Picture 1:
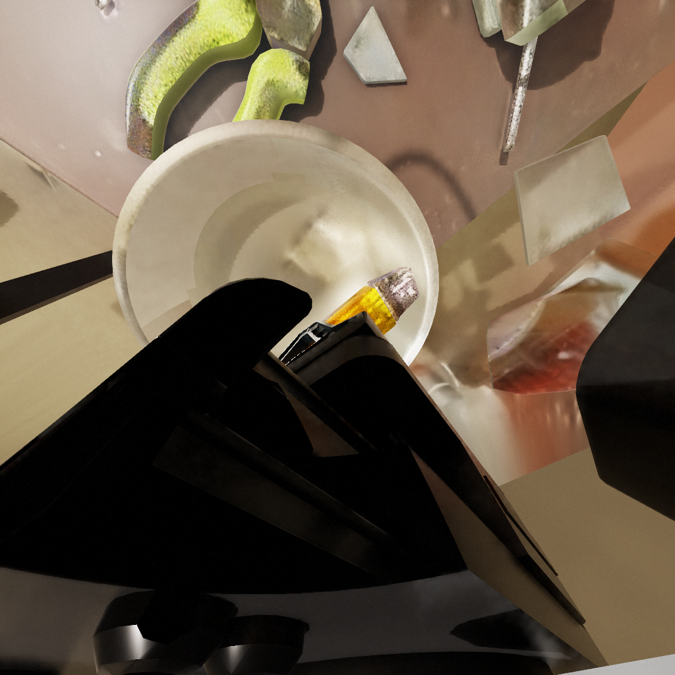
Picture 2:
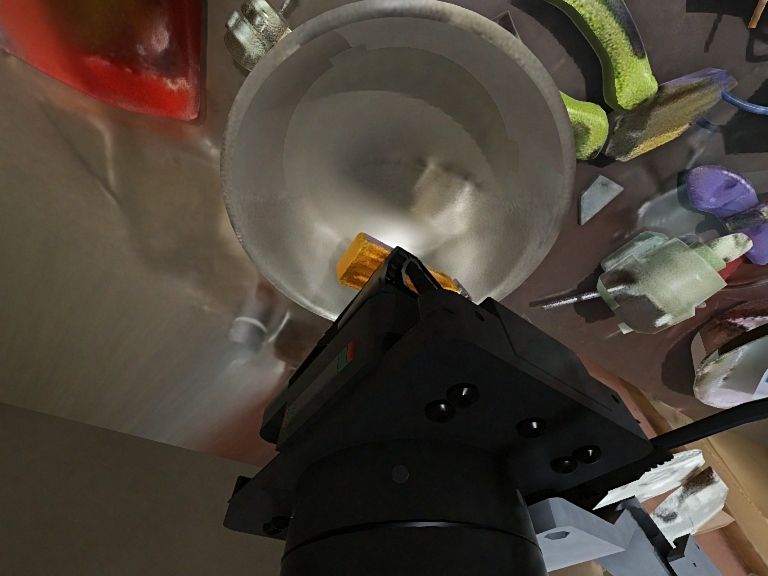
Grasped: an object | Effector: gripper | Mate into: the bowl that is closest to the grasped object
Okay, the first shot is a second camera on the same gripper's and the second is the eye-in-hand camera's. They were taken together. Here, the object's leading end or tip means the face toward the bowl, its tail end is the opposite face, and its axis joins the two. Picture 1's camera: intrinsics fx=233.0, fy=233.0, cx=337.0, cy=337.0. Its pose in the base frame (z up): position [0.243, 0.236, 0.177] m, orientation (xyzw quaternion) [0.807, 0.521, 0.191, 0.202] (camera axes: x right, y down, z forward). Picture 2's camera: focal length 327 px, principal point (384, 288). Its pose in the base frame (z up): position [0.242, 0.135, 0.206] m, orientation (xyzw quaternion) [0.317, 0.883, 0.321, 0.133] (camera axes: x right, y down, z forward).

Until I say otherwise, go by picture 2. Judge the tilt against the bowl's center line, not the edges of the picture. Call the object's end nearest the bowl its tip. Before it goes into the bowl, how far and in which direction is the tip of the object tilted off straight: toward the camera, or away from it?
3° toward the camera

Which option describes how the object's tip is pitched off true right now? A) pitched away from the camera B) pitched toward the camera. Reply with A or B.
B

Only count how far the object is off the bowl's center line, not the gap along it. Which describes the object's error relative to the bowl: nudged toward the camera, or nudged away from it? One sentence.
It's nudged away from the camera.
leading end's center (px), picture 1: (347, 327)
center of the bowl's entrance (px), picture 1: (292, 320)
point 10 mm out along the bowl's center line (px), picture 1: (291, 328)
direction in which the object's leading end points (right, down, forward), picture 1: [-0.20, -0.30, 0.93]
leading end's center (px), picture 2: (411, 279)
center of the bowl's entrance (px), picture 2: (394, 220)
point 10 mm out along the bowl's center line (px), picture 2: (394, 230)
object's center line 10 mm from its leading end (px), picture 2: (416, 291)
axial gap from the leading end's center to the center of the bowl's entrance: 1.24 cm
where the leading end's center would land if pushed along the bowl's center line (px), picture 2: (410, 265)
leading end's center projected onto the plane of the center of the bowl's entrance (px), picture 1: (344, 317)
